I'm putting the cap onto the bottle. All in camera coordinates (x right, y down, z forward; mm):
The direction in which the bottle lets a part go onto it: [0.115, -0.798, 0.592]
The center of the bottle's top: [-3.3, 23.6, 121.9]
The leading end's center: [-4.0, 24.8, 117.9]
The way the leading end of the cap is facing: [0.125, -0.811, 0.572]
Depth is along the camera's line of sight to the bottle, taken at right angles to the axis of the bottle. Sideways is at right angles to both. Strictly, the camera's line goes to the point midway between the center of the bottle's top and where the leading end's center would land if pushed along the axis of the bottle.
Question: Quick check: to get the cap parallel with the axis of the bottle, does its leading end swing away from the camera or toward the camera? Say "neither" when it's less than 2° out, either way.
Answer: neither

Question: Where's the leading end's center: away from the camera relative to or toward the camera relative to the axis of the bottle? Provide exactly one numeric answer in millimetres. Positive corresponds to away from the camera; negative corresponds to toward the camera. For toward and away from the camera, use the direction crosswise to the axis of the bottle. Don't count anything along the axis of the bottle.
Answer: -2.5

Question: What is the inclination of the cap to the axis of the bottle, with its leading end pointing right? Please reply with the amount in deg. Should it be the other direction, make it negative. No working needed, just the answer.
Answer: 0

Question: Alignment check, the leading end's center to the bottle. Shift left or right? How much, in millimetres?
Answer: 0.5 mm right
